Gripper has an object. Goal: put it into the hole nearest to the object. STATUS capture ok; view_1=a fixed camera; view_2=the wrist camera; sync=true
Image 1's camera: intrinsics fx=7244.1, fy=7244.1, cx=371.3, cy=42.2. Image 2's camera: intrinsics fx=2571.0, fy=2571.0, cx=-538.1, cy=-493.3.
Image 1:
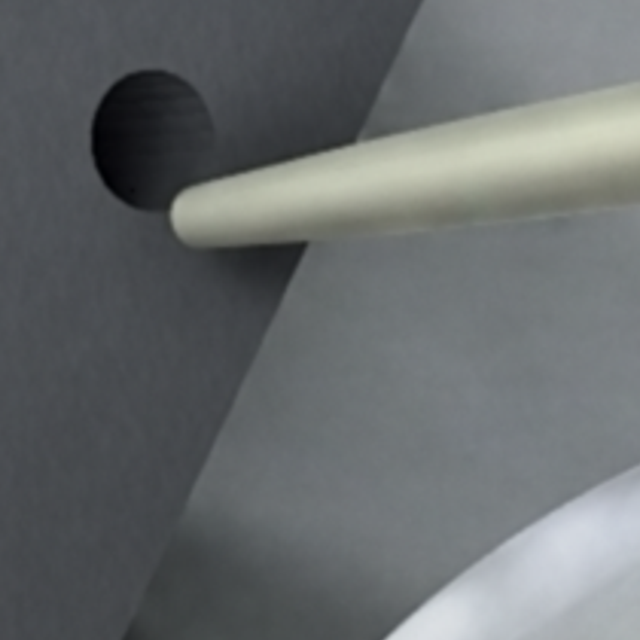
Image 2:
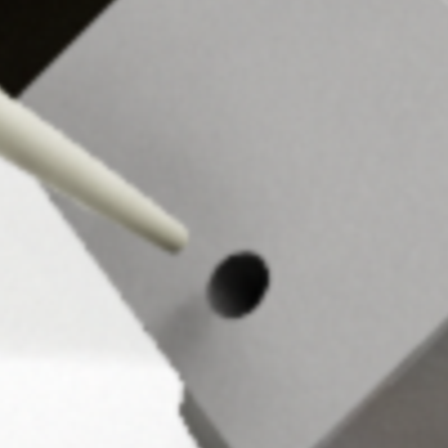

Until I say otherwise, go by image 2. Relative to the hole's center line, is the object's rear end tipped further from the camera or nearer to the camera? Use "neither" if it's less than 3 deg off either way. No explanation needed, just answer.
Nearer
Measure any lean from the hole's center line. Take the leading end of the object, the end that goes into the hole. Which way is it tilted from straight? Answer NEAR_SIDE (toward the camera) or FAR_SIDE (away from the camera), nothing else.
FAR_SIDE
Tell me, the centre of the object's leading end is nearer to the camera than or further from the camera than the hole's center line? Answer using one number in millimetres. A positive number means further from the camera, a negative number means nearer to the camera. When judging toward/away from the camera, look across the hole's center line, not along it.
3.9
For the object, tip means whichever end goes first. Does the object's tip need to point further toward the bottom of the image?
Yes
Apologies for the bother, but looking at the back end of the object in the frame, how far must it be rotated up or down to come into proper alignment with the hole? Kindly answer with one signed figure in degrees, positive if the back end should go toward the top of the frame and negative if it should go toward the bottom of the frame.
+3°
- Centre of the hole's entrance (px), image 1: (153, 140)
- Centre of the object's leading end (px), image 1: (191, 219)
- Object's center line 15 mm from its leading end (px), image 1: (388, 182)
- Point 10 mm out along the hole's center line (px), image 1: (263, 131)
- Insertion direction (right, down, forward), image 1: [-0.52, 0.05, 0.85]
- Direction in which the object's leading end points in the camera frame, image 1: [-0.59, 0.13, 0.80]
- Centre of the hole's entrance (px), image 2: (238, 285)
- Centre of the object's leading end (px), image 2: (177, 241)
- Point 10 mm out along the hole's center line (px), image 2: (173, 232)
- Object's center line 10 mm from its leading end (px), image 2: (114, 199)
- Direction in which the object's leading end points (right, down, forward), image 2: [0.70, 0.52, 0.49]
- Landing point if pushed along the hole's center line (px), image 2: (210, 267)
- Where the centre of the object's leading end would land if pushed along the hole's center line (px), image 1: (135, 222)
